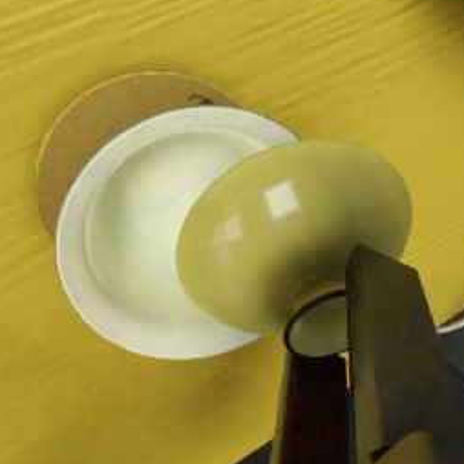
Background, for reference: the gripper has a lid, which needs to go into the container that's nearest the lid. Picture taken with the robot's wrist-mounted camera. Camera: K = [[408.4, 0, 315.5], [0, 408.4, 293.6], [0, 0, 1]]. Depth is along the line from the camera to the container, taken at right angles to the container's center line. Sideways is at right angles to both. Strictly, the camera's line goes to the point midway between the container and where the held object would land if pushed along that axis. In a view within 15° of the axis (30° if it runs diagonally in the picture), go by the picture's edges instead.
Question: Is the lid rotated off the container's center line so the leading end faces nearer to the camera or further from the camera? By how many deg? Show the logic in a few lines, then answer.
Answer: If it were straight, the lid would be seen about 41° from end-on
It's seen about 45° from end-on
Its rear end leans 45 - 41 = 4° further from the camera, so its leading end points nearer to the camera
Final answer: nearer, 4 degrees
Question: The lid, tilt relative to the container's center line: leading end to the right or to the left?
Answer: right
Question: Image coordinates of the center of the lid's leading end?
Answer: [300, 252]
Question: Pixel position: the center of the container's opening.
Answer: [216, 252]
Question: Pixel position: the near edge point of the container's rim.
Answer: [115, 145]
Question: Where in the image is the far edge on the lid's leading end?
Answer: [342, 308]
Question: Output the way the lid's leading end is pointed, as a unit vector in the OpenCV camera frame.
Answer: [-0.31, -0.72, 0.62]
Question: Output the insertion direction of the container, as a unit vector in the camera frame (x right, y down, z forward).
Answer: [-0.49, -0.54, 0.69]
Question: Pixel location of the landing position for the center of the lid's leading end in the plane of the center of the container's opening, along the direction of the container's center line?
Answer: [276, 227]
